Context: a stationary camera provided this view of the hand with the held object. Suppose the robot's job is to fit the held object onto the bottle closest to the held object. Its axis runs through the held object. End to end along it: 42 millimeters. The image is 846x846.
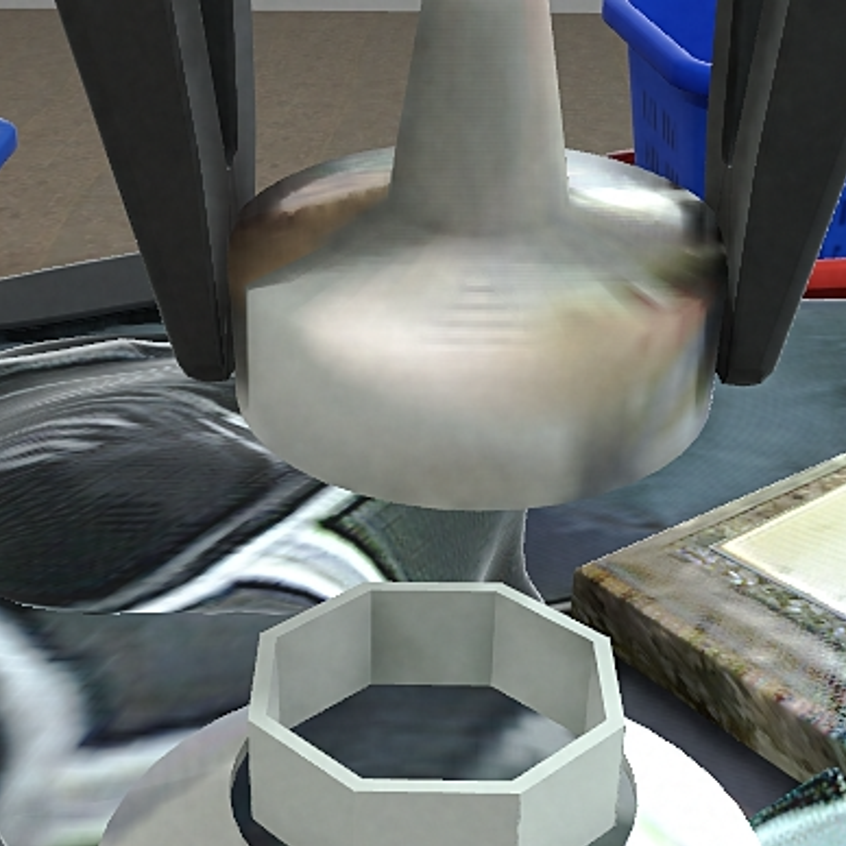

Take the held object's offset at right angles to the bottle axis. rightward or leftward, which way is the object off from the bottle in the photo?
rightward
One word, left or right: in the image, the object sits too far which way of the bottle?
right
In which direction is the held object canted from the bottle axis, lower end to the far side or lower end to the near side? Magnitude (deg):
Far side, 5 degrees
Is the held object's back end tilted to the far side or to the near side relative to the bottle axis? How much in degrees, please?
Near side, 5 degrees
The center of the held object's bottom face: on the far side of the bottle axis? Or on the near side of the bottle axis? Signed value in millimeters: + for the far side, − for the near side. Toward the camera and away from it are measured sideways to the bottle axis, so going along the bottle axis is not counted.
+9.9
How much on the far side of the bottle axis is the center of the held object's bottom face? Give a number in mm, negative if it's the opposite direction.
+9.9
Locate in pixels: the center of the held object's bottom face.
(471, 387)
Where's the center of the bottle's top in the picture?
(434, 675)
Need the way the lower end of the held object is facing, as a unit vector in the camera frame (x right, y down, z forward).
[0.01, 0.79, 0.62]
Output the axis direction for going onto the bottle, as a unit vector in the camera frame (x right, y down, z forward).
[0.01, 0.84, 0.54]
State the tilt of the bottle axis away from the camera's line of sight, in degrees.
55 degrees
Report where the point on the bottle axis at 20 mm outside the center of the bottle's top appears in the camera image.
(438, 453)
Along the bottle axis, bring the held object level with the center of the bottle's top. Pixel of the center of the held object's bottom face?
(464, 611)
